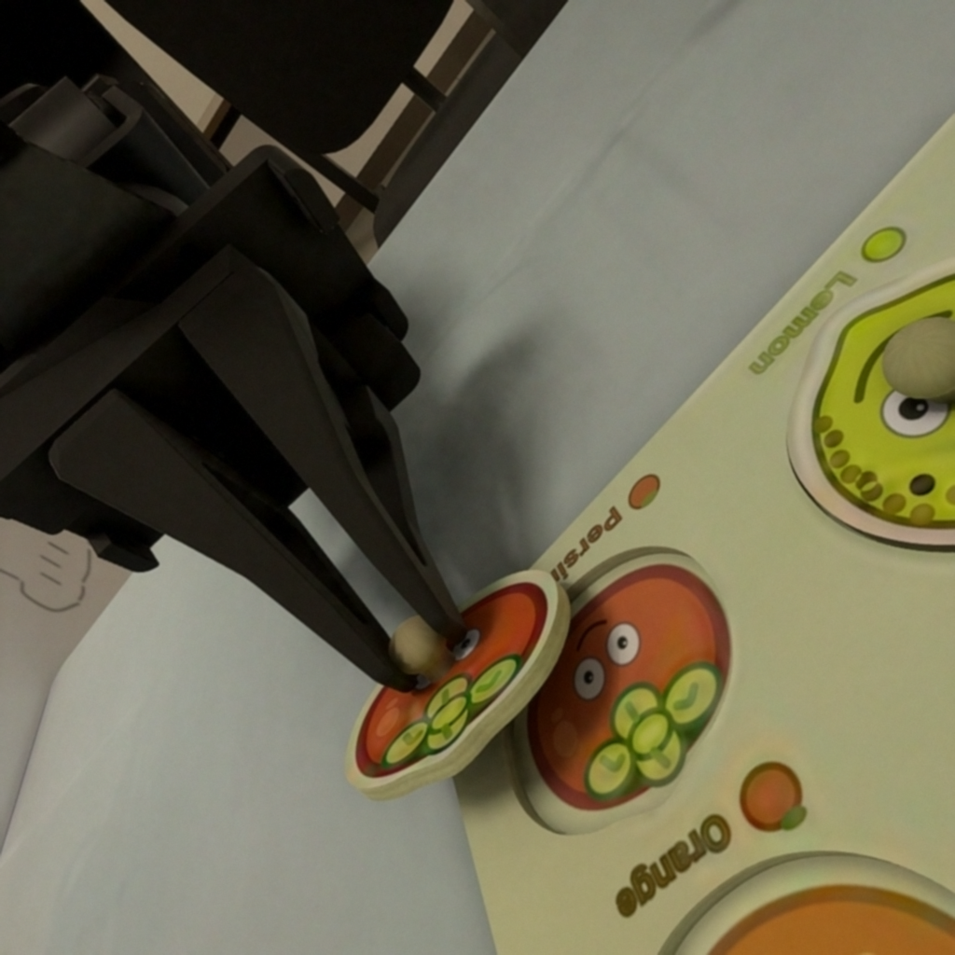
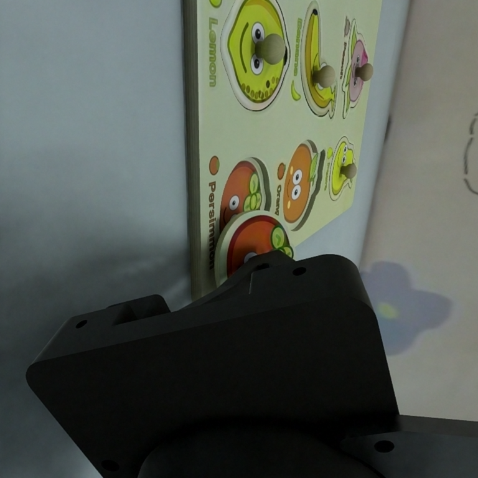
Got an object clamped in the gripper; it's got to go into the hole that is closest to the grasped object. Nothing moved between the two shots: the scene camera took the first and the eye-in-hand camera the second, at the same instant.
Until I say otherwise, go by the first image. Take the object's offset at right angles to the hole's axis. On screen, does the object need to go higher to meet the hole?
Yes

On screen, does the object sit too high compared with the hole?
No

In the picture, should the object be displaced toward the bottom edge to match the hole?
No

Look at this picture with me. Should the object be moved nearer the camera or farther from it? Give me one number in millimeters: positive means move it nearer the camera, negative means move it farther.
+21.5 mm

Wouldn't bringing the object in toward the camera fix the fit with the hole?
Yes

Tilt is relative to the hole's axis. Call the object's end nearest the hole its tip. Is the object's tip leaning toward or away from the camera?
It's leaning toward the camera.

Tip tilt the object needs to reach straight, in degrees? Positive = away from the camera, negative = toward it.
+10.1°

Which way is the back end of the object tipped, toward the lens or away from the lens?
Away from the lens

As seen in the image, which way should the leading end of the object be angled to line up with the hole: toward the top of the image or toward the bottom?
top

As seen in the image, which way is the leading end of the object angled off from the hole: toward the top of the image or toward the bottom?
bottom

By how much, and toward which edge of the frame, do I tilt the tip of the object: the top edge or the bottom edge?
19.9° toward the top edge
